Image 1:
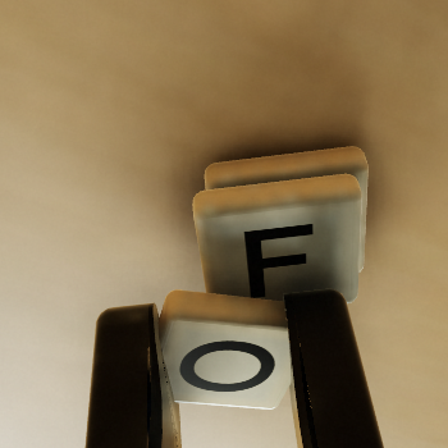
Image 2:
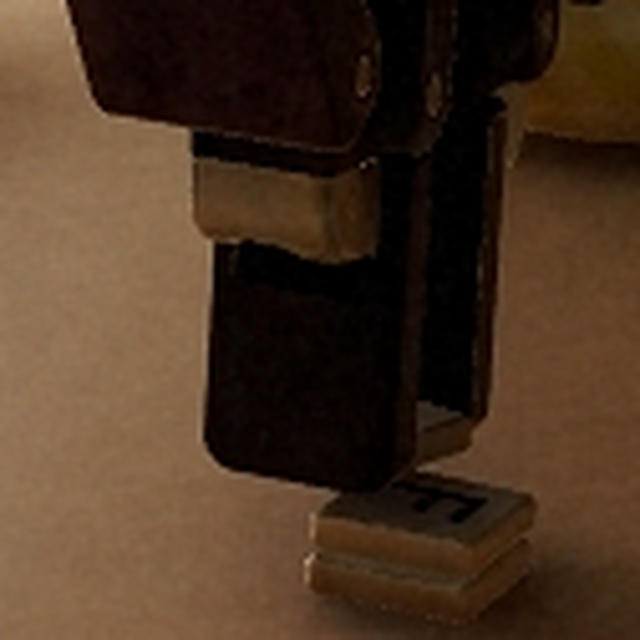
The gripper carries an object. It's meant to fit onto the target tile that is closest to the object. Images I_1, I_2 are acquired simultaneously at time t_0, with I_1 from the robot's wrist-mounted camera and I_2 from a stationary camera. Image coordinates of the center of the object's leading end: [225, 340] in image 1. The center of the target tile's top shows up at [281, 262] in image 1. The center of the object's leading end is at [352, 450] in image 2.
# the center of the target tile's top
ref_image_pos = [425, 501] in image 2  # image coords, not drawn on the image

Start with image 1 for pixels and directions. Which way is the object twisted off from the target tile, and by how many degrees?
Clockwise, 20°

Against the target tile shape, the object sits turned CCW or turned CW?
CW

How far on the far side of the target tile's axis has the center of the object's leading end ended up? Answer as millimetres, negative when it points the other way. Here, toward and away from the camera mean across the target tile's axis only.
12

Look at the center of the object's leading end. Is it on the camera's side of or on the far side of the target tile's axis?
Far side

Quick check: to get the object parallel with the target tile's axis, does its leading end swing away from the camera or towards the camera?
Away

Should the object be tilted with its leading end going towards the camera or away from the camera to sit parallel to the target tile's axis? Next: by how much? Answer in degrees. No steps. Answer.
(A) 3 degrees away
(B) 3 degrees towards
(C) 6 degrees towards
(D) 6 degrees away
A

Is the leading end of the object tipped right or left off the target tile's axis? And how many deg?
0 degrees

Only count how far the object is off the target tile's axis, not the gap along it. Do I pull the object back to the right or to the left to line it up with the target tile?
right

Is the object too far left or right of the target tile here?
left
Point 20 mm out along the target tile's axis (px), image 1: [309, 409]
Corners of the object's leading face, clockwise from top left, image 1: [167, 284], [320, 301], [273, 387], [139, 375]
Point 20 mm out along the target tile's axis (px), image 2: [437, 321]
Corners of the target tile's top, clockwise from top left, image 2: [306, 511], [379, 458], [542, 492], [473, 547]
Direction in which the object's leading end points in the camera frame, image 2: [-0.02, 0.96, 0.28]
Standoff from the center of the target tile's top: 1 mm
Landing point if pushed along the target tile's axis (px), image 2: [352, 458]
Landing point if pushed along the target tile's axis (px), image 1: [224, 334]

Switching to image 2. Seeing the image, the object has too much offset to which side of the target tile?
The left

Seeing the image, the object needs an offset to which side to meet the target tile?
The right
